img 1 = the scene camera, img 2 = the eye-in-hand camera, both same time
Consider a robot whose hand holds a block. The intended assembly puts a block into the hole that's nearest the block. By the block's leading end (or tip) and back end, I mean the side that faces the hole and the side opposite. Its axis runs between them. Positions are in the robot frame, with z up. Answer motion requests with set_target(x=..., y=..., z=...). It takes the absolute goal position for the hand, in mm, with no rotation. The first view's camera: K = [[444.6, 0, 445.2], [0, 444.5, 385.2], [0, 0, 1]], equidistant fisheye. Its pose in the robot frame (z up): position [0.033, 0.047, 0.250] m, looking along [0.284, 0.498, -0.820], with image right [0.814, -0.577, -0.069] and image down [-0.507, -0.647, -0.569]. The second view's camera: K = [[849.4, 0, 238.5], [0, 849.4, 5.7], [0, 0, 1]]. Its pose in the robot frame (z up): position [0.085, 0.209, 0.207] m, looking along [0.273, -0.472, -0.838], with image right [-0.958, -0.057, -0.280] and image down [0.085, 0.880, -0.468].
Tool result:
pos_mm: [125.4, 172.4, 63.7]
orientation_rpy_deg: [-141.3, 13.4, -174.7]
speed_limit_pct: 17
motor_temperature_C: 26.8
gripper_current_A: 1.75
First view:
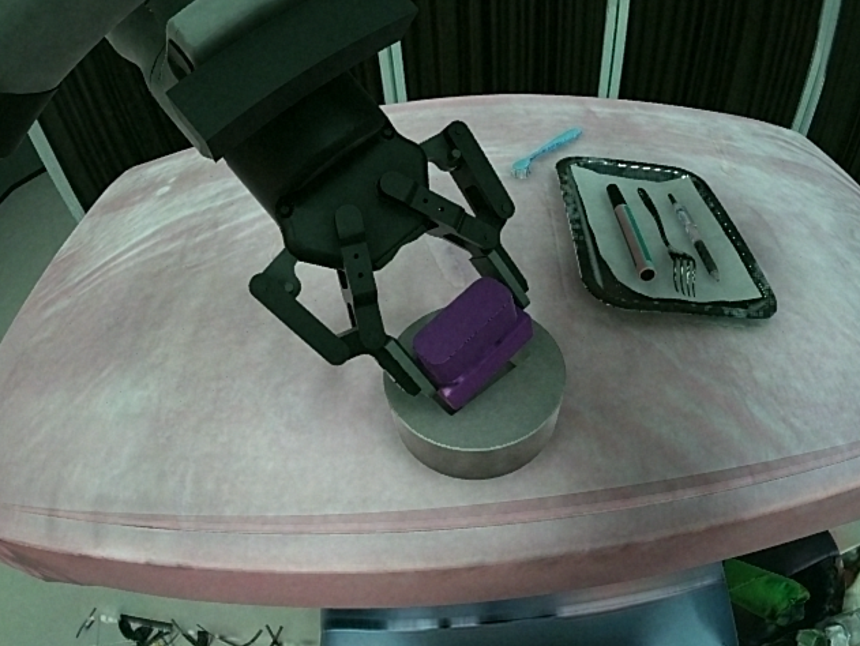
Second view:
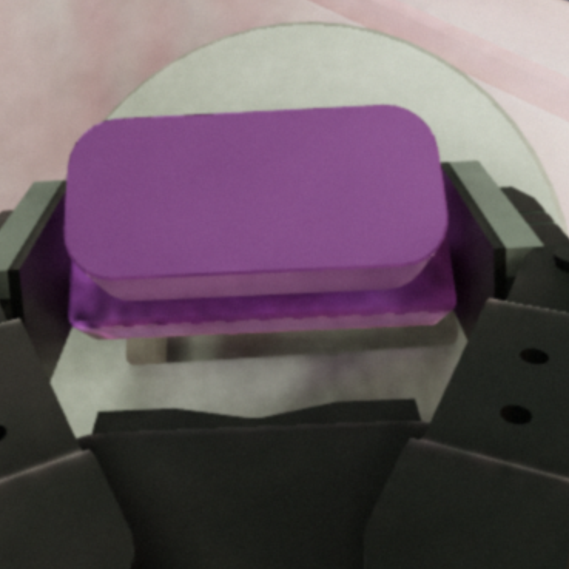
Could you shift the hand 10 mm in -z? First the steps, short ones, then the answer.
Now at [125.4, 172.4, 63.7]
Move by [0.0, 0.0, -10.0]
x: 125.4 + 0.0 = 125.4
y: 172.4 + 0.0 = 172.4
z: 63.7 - 10.0 = 53.7
So: set_target(x=125.4, y=172.4, z=53.7)
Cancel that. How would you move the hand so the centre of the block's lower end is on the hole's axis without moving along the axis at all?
set_target(x=124.2, y=174.3, z=63.7)
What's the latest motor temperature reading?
26.8 C
